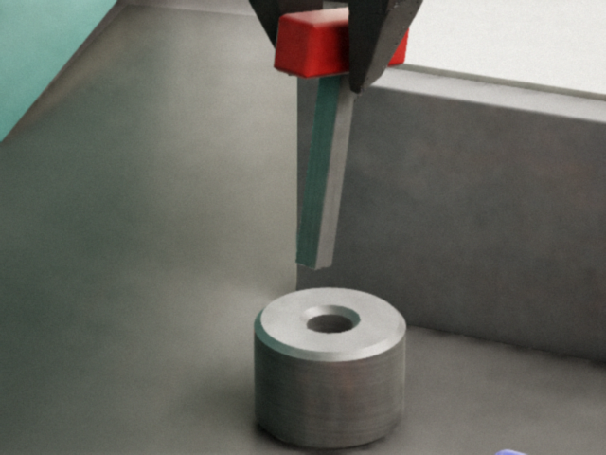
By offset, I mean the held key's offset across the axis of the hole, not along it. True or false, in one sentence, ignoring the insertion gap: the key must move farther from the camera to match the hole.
False, it must not move farther from the camera.

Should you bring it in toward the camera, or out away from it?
In toward the camera

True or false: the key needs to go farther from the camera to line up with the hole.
False

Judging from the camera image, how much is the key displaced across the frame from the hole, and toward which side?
5 mm toward the left

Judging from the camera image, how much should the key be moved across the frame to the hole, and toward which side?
5 mm toward the right

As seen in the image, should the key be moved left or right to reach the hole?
Right

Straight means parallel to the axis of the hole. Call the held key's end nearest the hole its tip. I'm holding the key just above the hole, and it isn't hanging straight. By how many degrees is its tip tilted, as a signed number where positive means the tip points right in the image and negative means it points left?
-7°

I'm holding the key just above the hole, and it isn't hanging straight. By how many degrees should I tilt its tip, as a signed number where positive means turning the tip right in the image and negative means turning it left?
7°

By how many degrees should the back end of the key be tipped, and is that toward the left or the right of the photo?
7°, toward the left.

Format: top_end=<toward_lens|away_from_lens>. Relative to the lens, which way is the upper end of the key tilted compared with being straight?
top_end=away_from_lens
